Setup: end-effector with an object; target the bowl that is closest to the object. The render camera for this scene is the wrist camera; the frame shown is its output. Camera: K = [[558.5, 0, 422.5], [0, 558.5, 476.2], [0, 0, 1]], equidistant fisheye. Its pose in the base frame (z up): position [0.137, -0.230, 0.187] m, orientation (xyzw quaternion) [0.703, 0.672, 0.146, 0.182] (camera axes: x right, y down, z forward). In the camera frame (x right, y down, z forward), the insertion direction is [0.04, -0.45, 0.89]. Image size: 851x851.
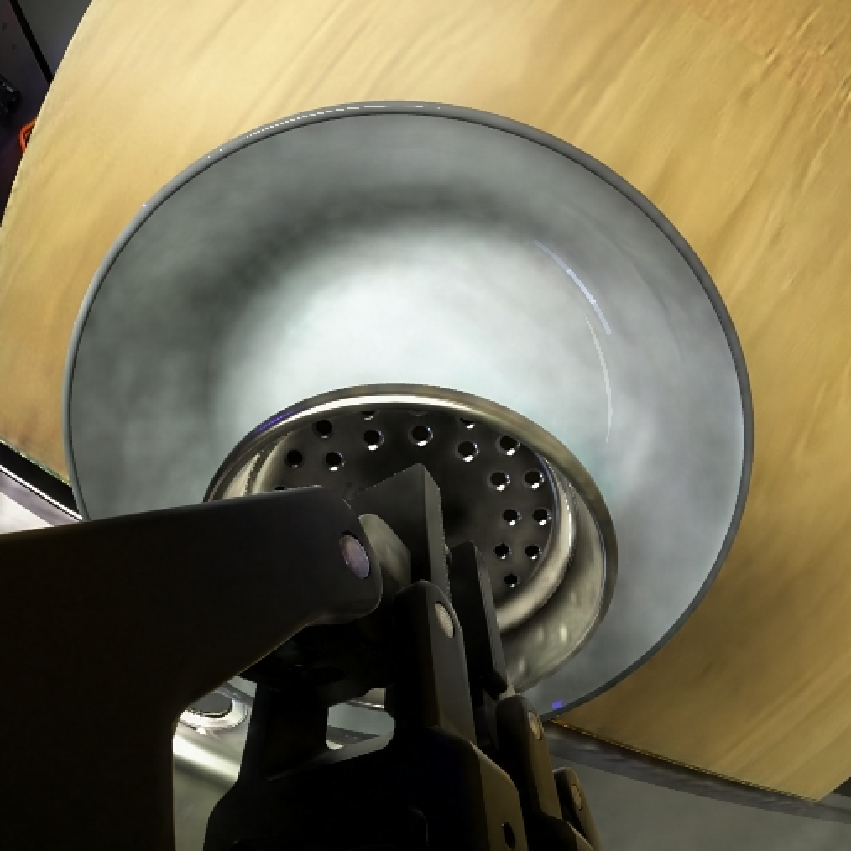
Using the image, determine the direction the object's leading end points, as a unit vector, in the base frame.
[-0.09, 0.00, -1.00]
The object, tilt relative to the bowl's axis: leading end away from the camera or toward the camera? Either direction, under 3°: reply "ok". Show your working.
If it were straight, the object would be seen about 32° from end-on
It's seen about 37° from end-on
Its tail end leans 37 - 32 = 5° away from the camera, so its leading end points toward the camera
=> toward
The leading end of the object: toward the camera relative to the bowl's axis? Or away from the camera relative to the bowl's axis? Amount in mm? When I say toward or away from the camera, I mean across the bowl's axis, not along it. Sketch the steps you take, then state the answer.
Leading end at (409, 521), bowl at (391, 513)
Gap along the axis ≈ 5.1 mm
Pushed straight in, it lands at (411, 509)
Its miss has a component of 6.2 px toward the camera
Scale that way ≈ 3.74 px/mm
Offset = 6.2 / 3.74 = 1.7 mm
=> toward, 1.7 mm
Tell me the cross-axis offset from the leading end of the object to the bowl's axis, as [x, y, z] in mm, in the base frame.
[0.8, -4.6, 0.0]
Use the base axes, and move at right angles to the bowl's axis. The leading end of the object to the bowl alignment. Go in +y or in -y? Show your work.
Move right ≈ -4.4 mm, along [0.20, 0.98, 0.00]
Move away from the camera ≈ 1.6 mm, along [0.98, -0.20, 0.00]
y: -4.4 × 0.98 + 1.6 × -0.2 = -4.6 mm
=> -y
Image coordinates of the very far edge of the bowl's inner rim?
(362, 736)
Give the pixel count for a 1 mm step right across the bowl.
4.3
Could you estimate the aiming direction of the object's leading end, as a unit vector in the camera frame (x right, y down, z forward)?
[0.04, -0.53, 0.85]
